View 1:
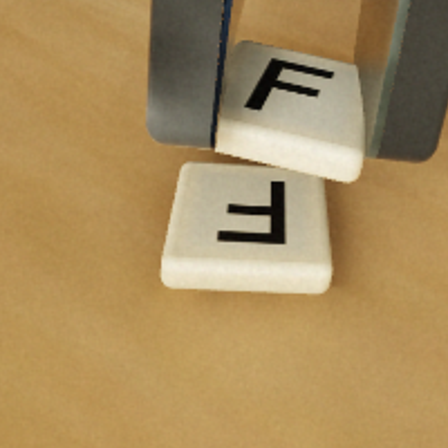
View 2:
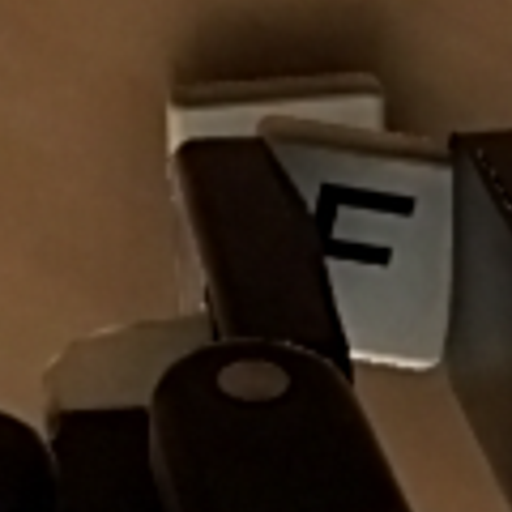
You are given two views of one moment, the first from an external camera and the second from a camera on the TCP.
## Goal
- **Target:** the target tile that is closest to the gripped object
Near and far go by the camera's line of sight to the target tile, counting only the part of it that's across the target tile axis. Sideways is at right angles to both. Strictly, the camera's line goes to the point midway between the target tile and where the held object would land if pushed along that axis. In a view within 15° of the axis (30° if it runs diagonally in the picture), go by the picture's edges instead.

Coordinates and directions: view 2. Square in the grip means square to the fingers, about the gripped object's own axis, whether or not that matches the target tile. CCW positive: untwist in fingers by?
+12°
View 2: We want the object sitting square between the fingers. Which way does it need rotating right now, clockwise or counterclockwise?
It needs rotating counterclockwise, by 12°.
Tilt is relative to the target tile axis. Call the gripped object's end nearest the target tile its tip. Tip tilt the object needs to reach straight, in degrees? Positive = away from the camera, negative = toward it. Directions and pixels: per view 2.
+2°
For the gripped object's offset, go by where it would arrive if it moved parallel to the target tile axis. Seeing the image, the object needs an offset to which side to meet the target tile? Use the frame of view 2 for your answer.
The left
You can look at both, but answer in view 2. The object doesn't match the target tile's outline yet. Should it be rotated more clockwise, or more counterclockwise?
It should be rotated more counterclockwise.
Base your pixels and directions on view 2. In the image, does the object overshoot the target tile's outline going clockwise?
Yes.
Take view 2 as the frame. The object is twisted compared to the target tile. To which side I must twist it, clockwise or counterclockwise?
Counterclockwise
